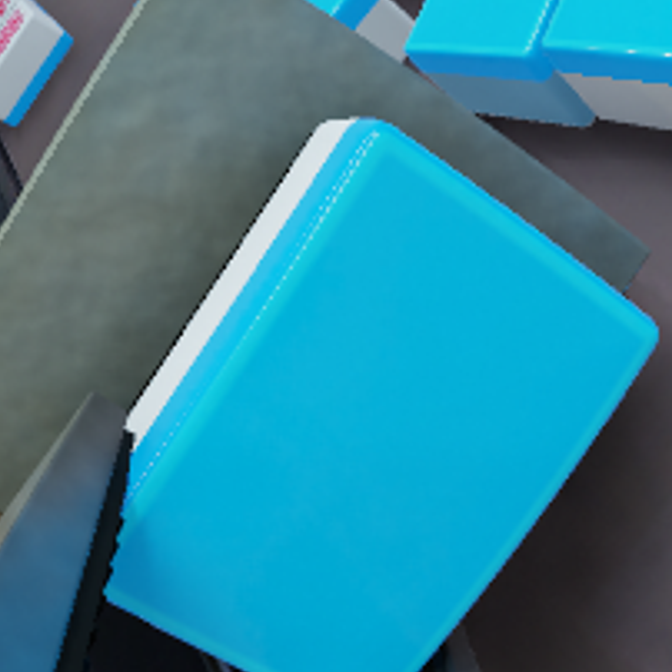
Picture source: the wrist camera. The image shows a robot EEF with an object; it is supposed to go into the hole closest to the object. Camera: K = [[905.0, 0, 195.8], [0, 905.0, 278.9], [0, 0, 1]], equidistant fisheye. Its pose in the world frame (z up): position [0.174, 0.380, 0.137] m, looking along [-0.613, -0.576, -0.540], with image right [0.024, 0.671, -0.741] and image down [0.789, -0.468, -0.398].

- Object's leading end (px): (332, 388)
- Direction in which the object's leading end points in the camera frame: [-0.03, -0.16, 0.99]
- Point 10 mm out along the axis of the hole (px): (338, 410)
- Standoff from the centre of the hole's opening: 7.4 mm
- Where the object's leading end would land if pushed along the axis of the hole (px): (325, 368)
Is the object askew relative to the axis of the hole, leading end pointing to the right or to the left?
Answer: Left
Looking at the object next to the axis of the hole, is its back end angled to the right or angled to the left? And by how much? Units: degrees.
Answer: 5° right
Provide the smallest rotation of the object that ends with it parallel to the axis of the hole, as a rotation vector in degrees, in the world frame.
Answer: [2, 0, -5]
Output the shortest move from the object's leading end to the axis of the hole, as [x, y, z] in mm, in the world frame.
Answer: [1.1, -0.7, -1.2]
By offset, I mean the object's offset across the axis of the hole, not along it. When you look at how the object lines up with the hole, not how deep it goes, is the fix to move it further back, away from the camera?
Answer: Yes
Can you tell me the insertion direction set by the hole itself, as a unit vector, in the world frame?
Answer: [-0.77, -0.44, -0.46]
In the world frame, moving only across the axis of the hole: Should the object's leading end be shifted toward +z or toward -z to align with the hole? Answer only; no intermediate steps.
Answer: -z
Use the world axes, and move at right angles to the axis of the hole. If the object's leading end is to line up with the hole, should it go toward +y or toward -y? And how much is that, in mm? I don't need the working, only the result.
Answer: 0.7 mm -y
